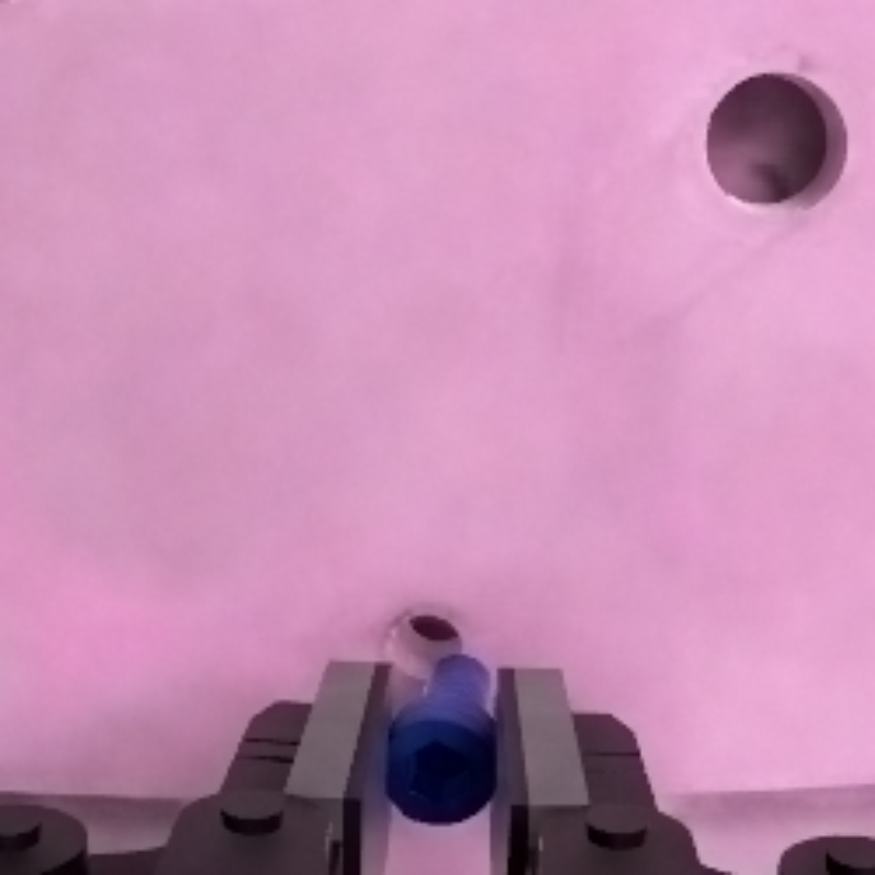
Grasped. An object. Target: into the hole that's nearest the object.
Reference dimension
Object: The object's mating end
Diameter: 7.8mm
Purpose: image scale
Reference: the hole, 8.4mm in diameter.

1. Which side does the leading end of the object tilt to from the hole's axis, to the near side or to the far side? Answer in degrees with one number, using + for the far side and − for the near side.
3.4
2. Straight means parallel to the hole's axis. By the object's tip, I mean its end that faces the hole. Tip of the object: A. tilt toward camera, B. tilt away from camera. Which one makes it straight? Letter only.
A
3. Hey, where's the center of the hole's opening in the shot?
(427, 648)
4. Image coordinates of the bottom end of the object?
(459, 683)
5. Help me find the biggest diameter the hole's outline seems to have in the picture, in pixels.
68 px
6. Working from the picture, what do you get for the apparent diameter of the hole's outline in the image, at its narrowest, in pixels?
62 px
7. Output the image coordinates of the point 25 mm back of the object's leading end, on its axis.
(439, 767)
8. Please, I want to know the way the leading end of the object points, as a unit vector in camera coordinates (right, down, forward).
[0.07, -0.17, 0.98]
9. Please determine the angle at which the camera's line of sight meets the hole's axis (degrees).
23.6°
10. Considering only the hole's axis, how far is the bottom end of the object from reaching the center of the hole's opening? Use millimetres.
5.3 mm
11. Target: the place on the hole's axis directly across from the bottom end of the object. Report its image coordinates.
(421, 665)
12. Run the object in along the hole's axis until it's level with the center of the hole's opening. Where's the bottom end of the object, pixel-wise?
(464, 665)
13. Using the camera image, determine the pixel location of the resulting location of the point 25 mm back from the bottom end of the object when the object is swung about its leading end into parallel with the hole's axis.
(437, 779)
